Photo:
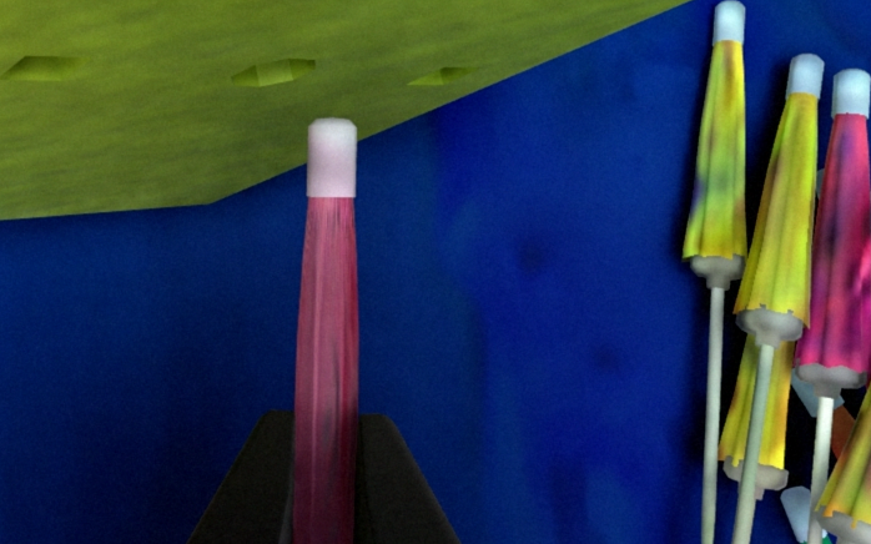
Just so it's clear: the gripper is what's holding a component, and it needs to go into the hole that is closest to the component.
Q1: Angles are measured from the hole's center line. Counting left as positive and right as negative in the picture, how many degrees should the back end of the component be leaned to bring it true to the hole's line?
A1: -13°
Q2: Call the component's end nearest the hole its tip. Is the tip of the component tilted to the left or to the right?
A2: The tip is tilted to the right.
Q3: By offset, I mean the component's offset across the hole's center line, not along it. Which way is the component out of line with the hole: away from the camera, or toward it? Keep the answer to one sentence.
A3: It is out of line toward the camera.
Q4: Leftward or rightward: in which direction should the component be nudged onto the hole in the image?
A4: Leftward
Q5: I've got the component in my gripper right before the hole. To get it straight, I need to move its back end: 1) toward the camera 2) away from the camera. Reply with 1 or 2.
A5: 1
